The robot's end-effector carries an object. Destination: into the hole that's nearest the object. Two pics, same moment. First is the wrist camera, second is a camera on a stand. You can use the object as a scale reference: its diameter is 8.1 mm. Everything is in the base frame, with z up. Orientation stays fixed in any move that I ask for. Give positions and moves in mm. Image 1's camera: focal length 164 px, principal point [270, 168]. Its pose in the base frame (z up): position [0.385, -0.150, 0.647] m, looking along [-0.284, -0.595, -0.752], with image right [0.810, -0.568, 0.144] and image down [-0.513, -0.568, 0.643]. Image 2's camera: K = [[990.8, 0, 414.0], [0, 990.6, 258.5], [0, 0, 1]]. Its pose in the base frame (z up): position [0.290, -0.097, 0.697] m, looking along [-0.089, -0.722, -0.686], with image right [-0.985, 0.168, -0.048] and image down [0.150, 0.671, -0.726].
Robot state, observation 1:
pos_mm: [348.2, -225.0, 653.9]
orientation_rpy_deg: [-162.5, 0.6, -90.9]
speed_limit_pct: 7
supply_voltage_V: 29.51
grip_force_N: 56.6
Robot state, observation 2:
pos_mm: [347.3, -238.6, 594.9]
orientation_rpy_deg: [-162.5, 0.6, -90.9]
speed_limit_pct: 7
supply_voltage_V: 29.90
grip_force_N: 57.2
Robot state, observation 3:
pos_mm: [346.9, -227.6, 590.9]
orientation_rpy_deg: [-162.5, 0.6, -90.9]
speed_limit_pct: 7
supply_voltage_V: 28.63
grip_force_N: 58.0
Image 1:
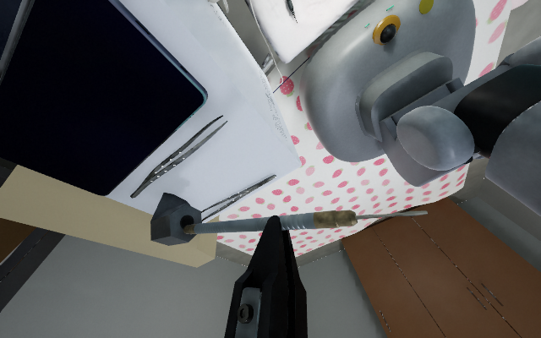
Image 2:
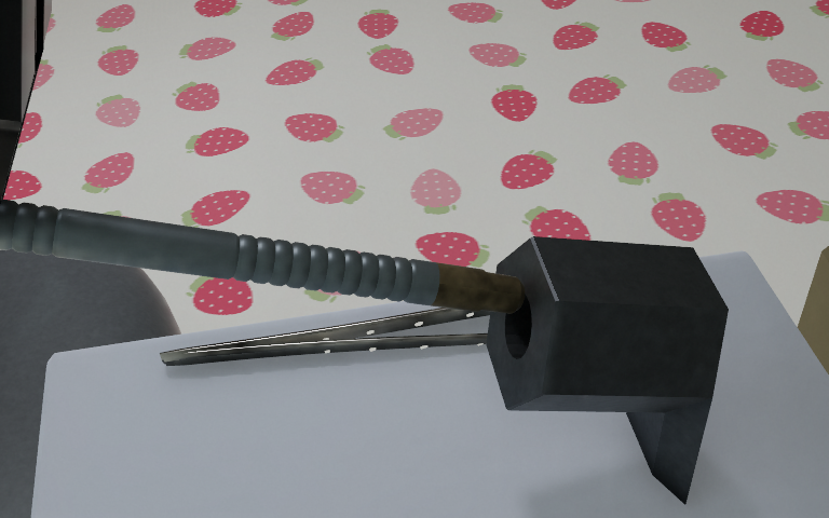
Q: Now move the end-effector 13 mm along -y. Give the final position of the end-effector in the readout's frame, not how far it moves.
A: [346.9, -240.6, 590.9]
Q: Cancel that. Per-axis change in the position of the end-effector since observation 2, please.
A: [-0.4, 11.0, -4.0]
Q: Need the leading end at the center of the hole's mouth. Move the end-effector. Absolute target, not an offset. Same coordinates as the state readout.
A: [347.3, -226.1, 584.4]
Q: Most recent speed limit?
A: 7%
